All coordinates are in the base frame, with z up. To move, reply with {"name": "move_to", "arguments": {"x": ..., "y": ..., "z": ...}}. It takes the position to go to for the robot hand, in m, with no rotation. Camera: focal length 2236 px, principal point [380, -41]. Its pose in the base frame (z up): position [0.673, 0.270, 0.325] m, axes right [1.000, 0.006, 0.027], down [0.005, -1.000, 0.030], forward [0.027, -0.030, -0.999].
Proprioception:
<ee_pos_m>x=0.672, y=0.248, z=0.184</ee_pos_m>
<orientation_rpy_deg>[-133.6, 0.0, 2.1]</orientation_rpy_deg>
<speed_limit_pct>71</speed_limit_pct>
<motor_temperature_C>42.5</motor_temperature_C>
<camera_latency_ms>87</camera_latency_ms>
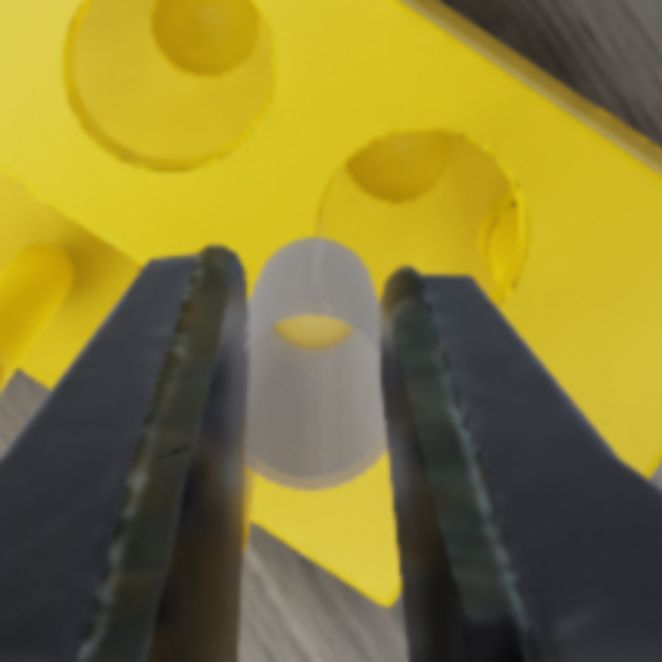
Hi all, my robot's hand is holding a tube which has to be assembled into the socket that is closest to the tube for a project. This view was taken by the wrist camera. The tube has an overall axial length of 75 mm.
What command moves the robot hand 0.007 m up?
{"name": "move_to", "arguments": {"x": 0.672, "y": 0.248, "z": 0.191}}
